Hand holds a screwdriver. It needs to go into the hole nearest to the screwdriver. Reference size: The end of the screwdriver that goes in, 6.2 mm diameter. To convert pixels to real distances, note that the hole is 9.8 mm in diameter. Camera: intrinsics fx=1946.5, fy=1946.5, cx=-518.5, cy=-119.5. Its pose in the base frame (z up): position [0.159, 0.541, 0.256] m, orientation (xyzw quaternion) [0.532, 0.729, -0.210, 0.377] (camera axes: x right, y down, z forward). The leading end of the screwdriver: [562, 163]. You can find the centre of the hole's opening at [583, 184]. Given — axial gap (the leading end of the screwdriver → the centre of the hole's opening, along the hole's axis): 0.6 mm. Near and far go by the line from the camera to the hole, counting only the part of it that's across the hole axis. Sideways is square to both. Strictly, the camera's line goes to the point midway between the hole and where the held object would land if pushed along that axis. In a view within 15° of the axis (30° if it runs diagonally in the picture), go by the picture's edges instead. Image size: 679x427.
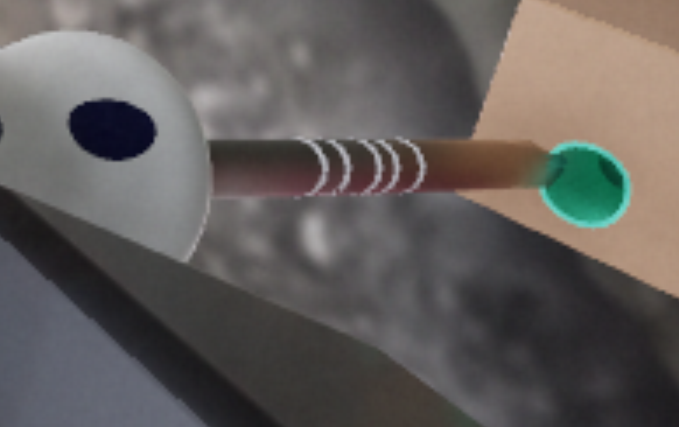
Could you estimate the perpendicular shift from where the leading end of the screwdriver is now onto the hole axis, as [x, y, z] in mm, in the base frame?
[1.7, 3.0, 0.0]

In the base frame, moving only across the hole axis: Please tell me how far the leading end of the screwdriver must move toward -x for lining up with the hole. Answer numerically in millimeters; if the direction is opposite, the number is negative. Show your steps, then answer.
Move toward the bottom of the picture ≈ 3.4 mm, along [0.63, 0.78, 0.00]
Move away from the viewer ≈ -0.6 mm, along [0.78, -0.63, 0.00]
x: 3.4 × 0.63 + -0.6 × 0.78 = 1.7 mm
=> -1.7

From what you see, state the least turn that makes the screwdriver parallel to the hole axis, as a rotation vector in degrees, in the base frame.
[-4, 9, 0]

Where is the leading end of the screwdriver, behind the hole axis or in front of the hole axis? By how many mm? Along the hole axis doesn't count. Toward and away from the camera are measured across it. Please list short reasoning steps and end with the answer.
Leading end at [562, 163], hole at [583, 184]
Gap along the axis ≈ 0.6 mm
Pushed straight in, it lands at [564, 162]
Its miss has a component of 4.3 px away from the viewer
Scale that way ≈ 7.54 px/mm
Offset = 4.3 / 7.54 = 0.6 mm
=> behind, 0.6 mm

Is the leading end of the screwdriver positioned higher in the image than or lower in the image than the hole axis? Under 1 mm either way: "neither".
higher

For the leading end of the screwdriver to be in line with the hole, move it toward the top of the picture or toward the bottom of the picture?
down

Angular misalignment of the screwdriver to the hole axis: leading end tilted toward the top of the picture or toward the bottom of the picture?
down

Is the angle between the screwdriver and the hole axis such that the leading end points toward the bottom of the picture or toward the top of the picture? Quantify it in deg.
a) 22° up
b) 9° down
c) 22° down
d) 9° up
b

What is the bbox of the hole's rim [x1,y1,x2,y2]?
[544, 147, 624, 222]

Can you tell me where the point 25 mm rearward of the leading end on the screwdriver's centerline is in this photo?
[474, 164]

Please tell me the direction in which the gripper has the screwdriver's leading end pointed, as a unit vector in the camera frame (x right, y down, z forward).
[0.78, 0.08, 0.62]

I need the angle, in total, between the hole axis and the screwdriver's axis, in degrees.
10°
